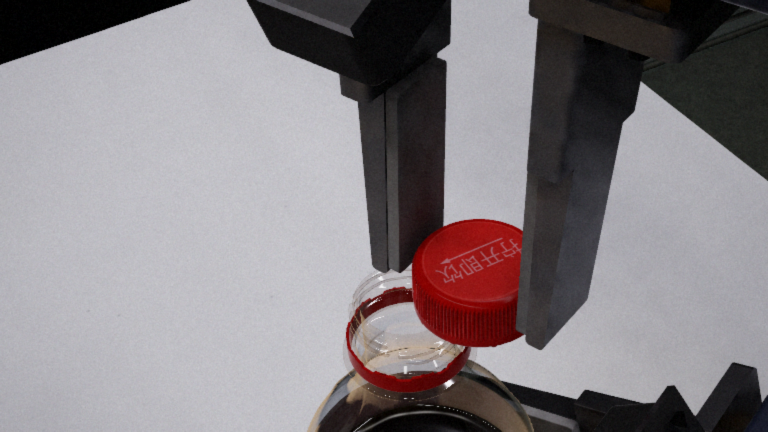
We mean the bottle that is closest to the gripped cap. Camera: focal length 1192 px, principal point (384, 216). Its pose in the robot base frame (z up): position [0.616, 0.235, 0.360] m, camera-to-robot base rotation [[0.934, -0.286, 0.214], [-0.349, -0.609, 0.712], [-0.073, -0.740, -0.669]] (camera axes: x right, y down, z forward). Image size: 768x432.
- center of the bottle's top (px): (405, 299)
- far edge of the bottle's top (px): (404, 261)
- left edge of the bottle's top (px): (351, 302)
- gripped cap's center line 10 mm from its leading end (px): (478, 268)
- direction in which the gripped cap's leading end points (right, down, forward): [0.06, 0.74, 0.67]
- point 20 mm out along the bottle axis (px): (400, 236)
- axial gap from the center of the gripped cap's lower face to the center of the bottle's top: 5 mm
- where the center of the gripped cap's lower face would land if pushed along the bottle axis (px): (479, 313)
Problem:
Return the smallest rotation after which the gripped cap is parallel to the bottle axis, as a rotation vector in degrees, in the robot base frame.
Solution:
[0, 0, 0]
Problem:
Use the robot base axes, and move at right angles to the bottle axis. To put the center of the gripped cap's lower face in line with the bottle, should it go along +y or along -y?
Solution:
+y
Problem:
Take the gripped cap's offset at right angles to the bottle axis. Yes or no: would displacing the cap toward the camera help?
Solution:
No
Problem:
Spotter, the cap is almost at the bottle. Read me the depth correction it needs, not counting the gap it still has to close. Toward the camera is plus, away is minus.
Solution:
-6 mm
